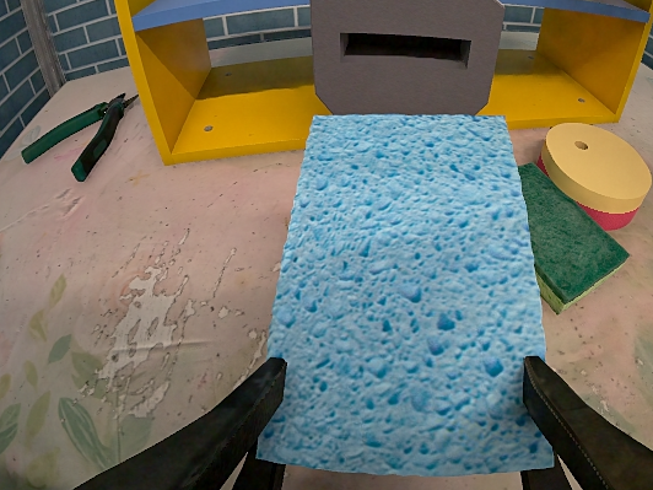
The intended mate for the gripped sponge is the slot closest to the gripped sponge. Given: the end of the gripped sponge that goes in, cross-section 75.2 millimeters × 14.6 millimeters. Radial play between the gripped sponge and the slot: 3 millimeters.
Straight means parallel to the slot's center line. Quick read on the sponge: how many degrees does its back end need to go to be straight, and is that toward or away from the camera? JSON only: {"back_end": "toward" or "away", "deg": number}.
{"back_end": "toward", "deg": 13}

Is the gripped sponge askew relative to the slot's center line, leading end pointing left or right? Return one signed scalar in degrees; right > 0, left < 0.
0

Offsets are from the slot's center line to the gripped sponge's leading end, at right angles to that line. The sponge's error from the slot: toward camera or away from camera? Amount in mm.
Toward camera, 4.3 mm.

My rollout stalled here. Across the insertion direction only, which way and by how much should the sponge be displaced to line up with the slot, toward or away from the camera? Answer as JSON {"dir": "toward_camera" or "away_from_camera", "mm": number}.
{"dir": "away_from_camera", "mm": 4.3}

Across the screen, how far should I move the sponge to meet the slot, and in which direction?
2.0 mm to the left

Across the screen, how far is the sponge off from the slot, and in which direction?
2.0 mm to the right

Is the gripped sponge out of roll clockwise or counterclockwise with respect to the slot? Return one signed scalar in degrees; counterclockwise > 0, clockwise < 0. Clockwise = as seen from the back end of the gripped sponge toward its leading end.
4

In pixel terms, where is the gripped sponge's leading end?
(408, 125)

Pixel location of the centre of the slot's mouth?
(404, 50)

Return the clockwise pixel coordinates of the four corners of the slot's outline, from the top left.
(339, 32), (471, 40), (467, 70), (340, 62)

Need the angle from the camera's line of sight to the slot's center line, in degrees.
21°

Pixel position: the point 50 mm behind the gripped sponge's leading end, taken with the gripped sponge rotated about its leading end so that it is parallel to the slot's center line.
(409, 218)

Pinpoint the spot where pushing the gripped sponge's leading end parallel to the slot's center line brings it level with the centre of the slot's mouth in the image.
(408, 44)

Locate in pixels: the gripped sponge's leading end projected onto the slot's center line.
(403, 134)

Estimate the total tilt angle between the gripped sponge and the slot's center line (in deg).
13°

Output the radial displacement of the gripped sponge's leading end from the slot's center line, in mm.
4.7 mm
